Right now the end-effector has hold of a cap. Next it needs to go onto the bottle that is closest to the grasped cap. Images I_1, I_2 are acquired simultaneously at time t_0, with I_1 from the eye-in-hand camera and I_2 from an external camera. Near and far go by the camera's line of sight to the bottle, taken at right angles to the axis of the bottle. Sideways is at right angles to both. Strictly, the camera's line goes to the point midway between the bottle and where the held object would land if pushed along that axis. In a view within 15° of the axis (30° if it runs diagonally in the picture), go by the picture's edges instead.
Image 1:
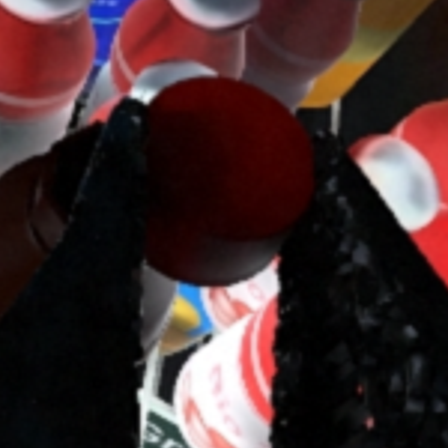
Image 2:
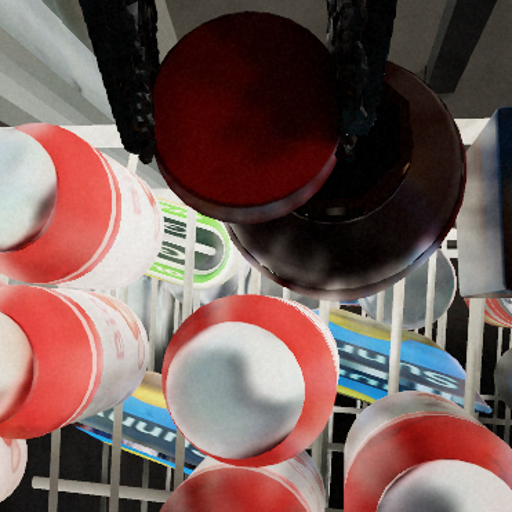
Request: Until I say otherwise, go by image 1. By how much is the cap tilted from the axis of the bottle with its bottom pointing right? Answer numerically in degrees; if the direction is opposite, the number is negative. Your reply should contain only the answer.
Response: +5
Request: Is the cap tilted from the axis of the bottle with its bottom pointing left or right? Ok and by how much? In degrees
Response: Right, 5 deg
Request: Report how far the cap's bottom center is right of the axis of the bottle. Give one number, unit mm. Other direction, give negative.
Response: +13
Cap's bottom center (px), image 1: [201, 199]
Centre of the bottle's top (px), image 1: [115, 182]
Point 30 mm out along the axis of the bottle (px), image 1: [171, 85]
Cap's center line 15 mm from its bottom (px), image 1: [228, 153]
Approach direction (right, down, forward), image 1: [-0.36, 0.47, 0.81]
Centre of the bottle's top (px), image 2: [335, 138]
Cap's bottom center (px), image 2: [245, 129]
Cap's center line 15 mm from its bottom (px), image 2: [243, 110]
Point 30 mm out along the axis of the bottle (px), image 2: [332, 94]
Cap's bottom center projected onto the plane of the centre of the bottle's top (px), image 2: [248, 135]
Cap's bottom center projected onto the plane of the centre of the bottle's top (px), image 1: [192, 210]
